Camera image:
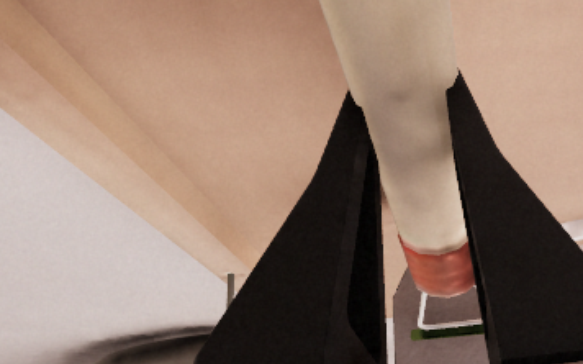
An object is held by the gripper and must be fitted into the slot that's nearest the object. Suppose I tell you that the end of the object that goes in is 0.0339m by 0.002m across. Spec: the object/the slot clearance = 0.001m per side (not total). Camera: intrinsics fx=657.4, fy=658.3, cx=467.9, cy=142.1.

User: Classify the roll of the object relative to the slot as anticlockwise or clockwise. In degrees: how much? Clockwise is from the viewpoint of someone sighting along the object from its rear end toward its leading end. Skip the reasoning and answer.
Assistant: Anticlockwise, 1 degree
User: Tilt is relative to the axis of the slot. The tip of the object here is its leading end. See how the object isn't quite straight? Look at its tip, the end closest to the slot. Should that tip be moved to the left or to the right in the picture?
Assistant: Left
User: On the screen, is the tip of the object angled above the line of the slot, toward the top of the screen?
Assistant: No
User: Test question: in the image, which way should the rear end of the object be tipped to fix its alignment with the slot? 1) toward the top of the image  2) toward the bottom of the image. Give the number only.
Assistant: 2
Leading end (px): (459, 324)
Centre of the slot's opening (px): (461, 330)
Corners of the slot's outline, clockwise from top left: (419, 329), (502, 321), (503, 331), (419, 339)
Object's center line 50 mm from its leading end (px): (448, 276)
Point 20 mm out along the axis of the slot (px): (459, 320)
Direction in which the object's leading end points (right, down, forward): [0.06, 0.57, 0.82]
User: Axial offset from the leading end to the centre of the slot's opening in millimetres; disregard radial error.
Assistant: Hard to tell from nearly end-on: probably 0 to 24 mm. A look from the side would help.
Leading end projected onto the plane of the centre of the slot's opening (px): (459, 328)
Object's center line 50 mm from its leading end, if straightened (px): (455, 296)
